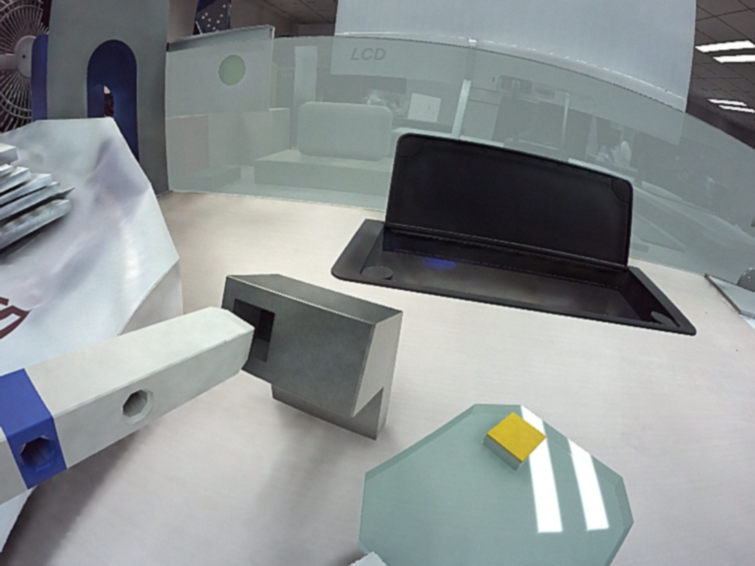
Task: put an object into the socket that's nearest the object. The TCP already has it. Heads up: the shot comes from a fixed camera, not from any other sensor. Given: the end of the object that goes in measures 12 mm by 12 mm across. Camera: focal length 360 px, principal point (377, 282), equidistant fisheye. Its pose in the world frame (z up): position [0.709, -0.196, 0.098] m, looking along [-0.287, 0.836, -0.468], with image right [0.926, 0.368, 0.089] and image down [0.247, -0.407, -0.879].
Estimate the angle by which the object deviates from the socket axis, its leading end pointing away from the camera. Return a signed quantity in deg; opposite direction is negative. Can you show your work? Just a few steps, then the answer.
If it were straight, the object would be seen about 41° from end-on
It's seen about 46° from end-on
Its rear end leans 46 - 41 = 5° farther from the camera, so its leading end points closer to the camera
So: -5

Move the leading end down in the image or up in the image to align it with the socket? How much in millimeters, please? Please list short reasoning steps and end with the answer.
Leading end at (237, 334), socket at (250, 330)
Gap along the axis ≈ 3.0 mm
Pushed straight in, it lands at (244, 332)
Its miss has a component of 1.4 px down in the image
Scale that way ≈ 4.09 px/mm
Offset = 1.4 / 4.09 = 0.3 mm
So: 0.3 mm up

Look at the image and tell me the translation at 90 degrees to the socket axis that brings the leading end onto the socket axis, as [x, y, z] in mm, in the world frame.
[1.5, 0.5, 1.1]

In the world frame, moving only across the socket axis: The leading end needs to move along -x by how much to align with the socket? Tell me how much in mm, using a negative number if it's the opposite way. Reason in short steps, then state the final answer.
Move down in the image ≈ -0.4 mm, along [0.48, -0.34, -0.81]
Move farther from the camera ≈ -1.9 mm, along [-0.88, -0.19, -0.44]
x: -0.4 × 0.48 + -1.9 × -0.88 = 1.5 mm
So: -1.5

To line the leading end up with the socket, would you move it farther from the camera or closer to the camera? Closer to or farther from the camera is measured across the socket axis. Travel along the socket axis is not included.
Closer

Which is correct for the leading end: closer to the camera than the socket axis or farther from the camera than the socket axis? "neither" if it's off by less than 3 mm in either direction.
neither

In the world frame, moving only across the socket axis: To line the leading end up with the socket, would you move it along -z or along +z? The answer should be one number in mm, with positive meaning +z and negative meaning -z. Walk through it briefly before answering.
Move down in the image ≈ -0.4 mm, along [0.48, -0.34, -0.81]
Move farther from the camera ≈ -1.9 mm, along [-0.88, -0.19, -0.44]
z: -0.4 × -0.81 + -1.9 × -0.44 = 1.2 mm
So: 1.2

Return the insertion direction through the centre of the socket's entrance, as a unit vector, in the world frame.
[0.00, 0.92, -0.39]

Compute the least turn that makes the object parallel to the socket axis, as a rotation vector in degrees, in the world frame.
[-8, 0, 0]

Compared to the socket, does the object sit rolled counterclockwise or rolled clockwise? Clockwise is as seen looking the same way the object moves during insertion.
Clockwise

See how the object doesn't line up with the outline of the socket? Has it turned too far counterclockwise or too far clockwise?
clockwise

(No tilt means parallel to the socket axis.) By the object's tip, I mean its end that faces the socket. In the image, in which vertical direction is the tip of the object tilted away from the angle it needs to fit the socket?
Up

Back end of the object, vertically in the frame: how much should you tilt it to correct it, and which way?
7°, up
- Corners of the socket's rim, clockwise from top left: (234, 297), (275, 312), (266, 362), (227, 345)
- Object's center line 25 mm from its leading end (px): (155, 369)
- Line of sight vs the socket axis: 39 deg
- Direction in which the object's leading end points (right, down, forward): [0.34, -0.16, 0.93]
